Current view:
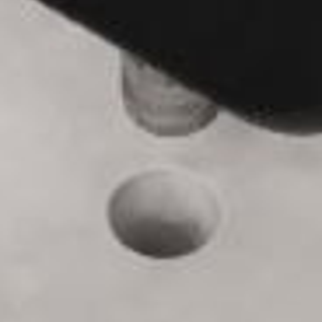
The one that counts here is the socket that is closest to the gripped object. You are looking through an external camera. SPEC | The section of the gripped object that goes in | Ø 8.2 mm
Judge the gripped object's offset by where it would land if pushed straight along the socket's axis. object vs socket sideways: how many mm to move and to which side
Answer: 1 mm, left

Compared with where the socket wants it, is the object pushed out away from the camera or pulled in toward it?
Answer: Pushed out

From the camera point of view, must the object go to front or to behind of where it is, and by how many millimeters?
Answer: To front, 2 mm

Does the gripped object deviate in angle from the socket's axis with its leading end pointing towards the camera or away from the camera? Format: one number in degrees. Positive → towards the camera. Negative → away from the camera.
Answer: 0

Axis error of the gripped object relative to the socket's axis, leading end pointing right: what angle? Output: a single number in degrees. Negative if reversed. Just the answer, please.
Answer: 0

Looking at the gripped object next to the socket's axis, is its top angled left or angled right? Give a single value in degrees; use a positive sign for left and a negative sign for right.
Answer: 0
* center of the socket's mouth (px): (164, 211)
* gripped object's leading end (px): (172, 97)
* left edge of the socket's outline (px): (108, 211)
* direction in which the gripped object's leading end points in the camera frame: [0.01, 0.62, 0.78]
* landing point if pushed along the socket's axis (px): (172, 192)
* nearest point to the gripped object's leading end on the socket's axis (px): (164, 116)
